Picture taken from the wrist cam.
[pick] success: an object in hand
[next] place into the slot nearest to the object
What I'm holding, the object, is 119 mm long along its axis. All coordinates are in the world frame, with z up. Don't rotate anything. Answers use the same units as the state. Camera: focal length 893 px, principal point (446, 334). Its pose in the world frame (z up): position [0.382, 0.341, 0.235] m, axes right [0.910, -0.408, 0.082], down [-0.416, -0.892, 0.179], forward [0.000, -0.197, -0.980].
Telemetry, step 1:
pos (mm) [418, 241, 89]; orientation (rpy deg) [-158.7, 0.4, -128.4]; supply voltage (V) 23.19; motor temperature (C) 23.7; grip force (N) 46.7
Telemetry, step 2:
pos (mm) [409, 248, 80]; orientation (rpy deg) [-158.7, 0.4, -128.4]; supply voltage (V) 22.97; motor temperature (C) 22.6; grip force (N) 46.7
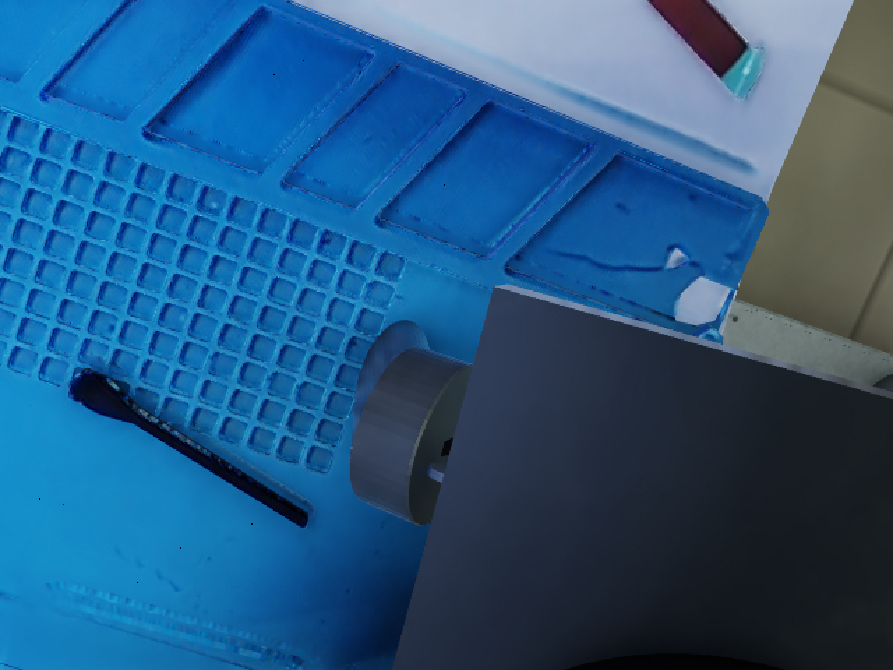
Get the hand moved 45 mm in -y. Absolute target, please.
[409, 203, 80]
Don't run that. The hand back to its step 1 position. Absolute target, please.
[418, 241, 89]
